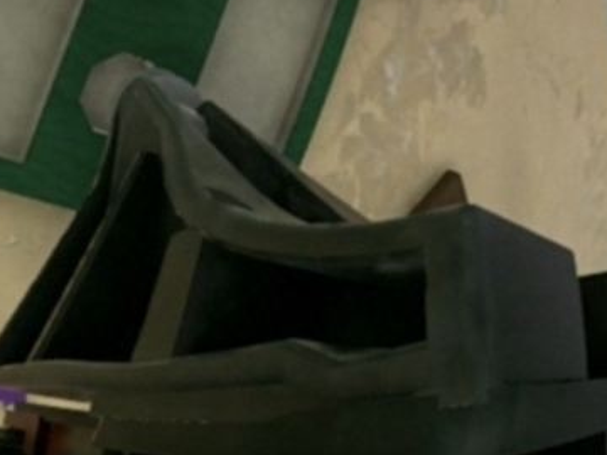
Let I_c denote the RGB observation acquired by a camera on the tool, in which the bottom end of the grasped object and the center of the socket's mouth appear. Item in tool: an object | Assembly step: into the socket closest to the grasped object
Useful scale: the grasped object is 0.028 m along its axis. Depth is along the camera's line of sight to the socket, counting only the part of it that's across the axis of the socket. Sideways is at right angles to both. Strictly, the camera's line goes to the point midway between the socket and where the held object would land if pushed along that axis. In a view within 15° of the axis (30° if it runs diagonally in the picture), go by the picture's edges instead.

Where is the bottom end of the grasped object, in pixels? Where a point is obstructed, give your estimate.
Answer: (149, 110)
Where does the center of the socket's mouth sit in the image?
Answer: (124, 97)
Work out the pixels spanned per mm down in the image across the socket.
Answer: 2.9
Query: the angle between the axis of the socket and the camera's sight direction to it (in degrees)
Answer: 23 deg
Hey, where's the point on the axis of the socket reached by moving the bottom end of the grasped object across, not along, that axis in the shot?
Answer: (159, 116)
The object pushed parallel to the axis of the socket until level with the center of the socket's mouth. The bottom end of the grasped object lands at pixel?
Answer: (115, 92)
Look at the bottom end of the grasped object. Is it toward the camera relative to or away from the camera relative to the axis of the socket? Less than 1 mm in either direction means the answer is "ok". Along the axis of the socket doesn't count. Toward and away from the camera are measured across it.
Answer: Toward
